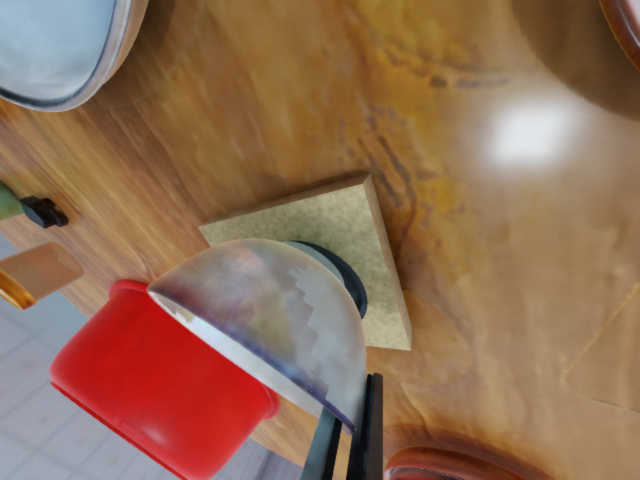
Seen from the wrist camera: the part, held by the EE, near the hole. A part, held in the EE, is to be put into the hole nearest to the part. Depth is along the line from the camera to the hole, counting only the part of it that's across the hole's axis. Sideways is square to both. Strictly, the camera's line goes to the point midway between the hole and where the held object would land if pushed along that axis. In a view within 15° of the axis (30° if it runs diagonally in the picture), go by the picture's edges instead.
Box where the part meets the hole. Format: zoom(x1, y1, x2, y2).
zoom(130, 110, 470, 450)
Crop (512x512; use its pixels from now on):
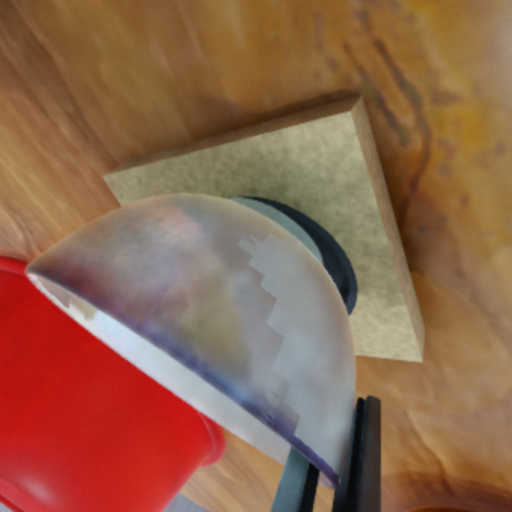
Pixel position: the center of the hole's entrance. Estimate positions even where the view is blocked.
(270, 272)
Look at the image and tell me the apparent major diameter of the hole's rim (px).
161 px
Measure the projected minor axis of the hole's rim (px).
103 px
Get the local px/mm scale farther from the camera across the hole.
1.2
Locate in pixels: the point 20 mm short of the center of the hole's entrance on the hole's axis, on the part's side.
(253, 301)
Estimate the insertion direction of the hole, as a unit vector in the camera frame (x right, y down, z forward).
[0.37, -0.51, 0.78]
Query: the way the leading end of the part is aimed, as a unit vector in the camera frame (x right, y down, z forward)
[0.47, -0.65, 0.60]
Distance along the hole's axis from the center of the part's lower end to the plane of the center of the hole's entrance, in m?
0.009 m
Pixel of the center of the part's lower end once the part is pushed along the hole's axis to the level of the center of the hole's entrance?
(275, 231)
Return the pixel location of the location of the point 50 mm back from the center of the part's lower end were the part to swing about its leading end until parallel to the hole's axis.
(205, 336)
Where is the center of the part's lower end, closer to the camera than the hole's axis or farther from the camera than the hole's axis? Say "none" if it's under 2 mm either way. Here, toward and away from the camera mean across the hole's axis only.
closer
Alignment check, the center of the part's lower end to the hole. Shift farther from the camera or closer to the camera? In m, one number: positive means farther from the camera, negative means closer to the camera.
0.027
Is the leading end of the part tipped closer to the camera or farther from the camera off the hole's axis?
closer
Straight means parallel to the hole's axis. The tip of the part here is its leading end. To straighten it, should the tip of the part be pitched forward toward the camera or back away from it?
The tip should be pitched back away from the camera.
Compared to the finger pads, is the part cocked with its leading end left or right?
right
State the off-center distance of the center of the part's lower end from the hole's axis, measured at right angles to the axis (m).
0.028 m
